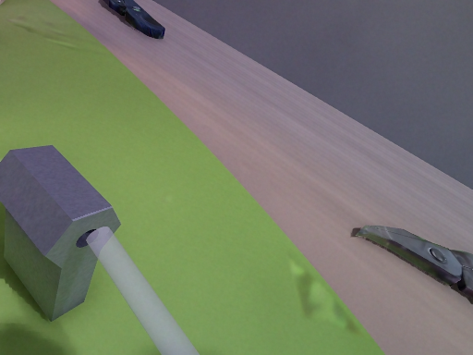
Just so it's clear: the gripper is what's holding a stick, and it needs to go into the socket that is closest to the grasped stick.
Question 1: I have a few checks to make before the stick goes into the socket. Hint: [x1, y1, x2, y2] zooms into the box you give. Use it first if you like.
[40, 150, 190, 300]
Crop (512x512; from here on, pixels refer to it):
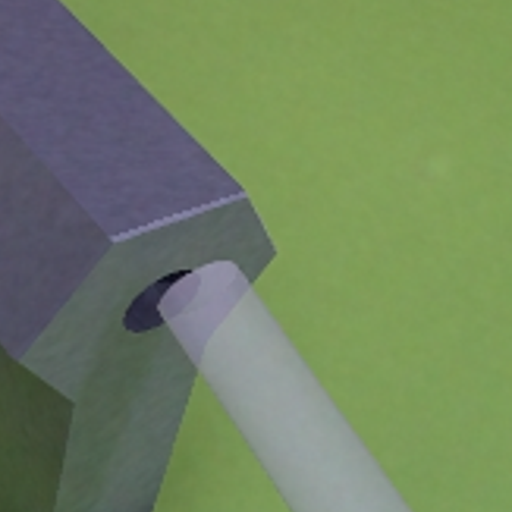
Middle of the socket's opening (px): (163, 300)
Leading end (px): (198, 288)
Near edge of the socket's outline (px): (148, 285)
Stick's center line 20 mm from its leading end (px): (318, 462)
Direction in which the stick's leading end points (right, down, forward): [-0.67, -0.68, 0.31]
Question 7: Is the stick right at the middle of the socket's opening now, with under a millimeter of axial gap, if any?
No
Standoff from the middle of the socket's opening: 5.7 mm
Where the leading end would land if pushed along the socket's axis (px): (162, 248)
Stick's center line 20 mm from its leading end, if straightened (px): (337, 442)
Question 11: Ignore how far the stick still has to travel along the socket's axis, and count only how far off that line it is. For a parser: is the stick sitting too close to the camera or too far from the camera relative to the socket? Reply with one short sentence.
It is too close to the camera.
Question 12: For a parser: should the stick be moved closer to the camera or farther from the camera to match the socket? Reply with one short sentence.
It should be moved farther from the camera.
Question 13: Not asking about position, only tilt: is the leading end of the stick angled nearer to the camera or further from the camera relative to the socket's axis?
Nearer
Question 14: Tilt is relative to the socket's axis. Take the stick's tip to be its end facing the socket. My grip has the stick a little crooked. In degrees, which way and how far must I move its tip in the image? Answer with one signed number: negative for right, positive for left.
6.1°
